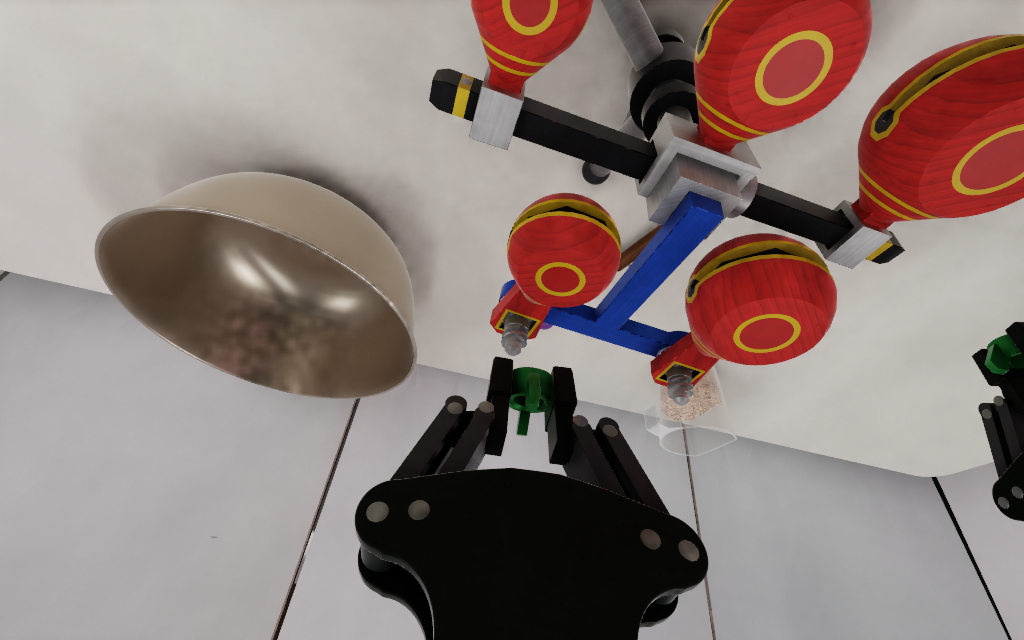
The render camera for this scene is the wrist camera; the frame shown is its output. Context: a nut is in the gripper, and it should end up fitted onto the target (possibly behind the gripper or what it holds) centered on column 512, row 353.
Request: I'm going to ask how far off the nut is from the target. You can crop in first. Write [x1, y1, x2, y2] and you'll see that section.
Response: [450, 330, 580, 460]
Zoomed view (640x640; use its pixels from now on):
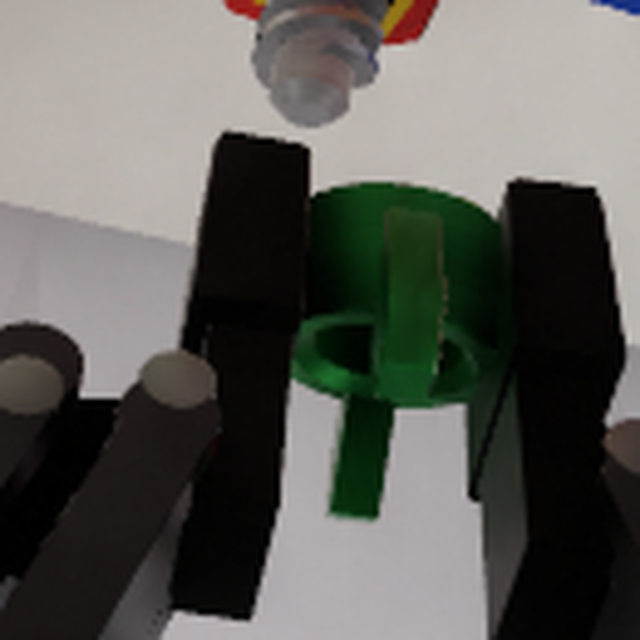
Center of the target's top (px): (308, 114)
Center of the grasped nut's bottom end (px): (398, 233)
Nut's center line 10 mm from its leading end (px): (386, 350)
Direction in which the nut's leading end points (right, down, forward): [0.12, -0.82, 0.56]
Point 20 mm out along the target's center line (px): (280, 324)
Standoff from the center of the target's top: 13.7 mm
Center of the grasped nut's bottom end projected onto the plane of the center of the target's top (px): (412, 89)
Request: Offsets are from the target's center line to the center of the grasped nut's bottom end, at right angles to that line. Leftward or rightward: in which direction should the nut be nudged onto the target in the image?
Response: Leftward
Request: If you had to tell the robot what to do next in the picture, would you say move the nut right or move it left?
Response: I'd say move it left.
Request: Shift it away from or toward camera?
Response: Away
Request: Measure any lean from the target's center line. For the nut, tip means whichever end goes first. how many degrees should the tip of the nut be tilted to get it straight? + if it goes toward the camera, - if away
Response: -4°
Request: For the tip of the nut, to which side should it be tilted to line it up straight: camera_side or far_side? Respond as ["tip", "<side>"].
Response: ["tip", "far_side"]
